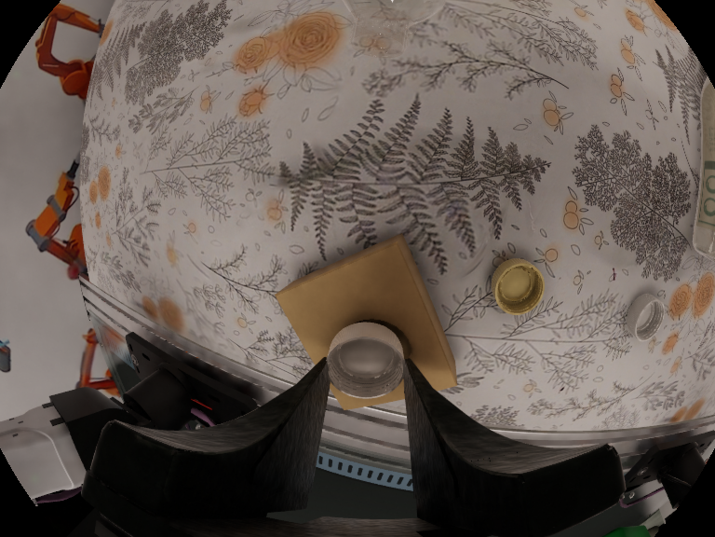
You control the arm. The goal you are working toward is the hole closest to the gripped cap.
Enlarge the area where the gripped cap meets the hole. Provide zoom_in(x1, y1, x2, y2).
zoom_in(270, 280, 410, 420)
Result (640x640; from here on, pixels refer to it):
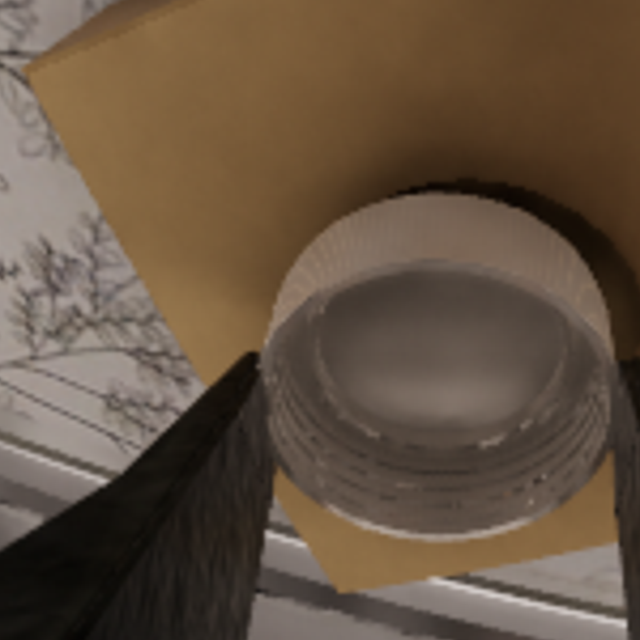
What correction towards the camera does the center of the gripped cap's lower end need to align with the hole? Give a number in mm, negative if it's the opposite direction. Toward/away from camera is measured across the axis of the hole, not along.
-0.6
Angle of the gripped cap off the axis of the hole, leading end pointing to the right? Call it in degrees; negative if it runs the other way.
-11
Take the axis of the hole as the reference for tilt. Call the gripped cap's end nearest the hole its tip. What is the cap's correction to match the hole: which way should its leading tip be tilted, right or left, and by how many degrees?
Right, 11 degrees
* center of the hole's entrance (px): (481, 326)
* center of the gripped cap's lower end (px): (441, 329)
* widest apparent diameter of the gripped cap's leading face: 325 px
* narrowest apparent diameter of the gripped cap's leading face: 262 px
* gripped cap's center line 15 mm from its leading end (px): (437, 405)
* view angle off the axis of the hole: 36 degrees
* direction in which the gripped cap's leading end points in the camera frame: [0.06, -0.30, 0.95]
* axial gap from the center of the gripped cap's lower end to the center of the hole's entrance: 4.4 mm
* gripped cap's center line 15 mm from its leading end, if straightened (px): (411, 402)
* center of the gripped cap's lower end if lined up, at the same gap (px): (474, 346)
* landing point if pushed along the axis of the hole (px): (449, 310)
